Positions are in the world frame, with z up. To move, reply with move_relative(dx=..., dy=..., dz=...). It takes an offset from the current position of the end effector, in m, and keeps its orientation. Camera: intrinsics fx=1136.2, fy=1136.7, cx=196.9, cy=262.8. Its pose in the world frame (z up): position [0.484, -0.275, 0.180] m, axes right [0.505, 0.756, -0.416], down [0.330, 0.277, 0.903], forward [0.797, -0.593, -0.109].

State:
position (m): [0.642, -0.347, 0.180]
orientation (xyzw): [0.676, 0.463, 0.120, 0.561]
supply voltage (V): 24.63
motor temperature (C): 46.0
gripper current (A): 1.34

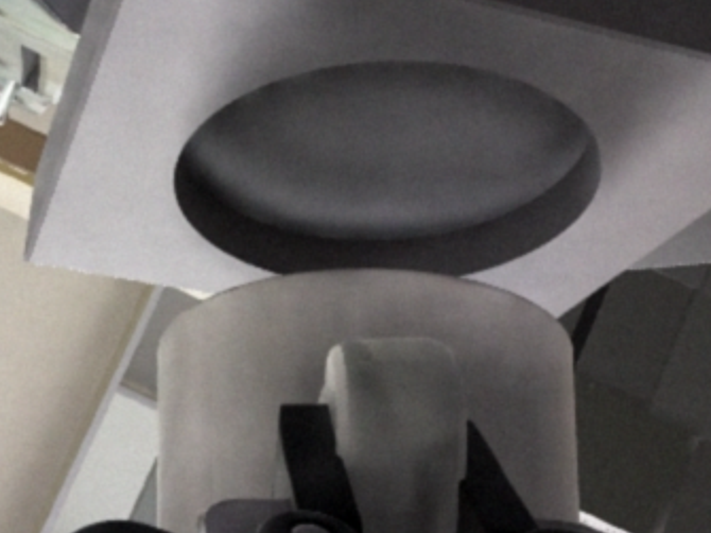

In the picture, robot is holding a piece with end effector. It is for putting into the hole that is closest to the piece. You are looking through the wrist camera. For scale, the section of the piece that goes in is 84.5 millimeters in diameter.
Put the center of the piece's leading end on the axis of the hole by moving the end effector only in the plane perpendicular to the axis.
move_relative(dx=-0.010, dy=0.008, dz=-0.006)
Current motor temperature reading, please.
46.0 C
